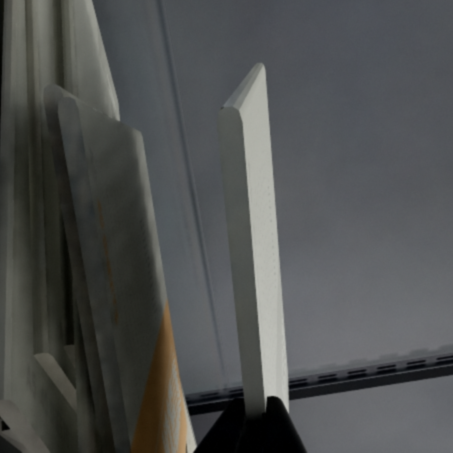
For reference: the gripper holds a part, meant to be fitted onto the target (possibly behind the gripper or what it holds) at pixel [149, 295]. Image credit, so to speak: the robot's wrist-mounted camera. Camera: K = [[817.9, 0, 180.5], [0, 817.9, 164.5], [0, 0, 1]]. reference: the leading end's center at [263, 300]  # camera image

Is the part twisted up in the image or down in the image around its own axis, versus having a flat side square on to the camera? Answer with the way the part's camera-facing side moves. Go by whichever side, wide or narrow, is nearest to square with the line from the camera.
down
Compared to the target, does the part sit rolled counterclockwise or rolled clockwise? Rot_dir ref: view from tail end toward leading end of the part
counterclockwise
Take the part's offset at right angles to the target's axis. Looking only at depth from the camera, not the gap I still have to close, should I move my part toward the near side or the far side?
Toward the far side.
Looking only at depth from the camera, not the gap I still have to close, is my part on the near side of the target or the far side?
It's on the near side.
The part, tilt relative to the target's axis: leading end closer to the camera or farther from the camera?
farther
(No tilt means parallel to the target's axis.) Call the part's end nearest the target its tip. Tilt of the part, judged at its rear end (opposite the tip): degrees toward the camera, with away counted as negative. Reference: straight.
5.7°
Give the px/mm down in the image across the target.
3.0
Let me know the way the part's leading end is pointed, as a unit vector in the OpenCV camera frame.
[-0.99, 0.09, 0.14]
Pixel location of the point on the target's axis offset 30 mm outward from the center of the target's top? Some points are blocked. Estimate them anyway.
[236, 281]
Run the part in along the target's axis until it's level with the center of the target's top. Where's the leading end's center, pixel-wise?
[145, 319]
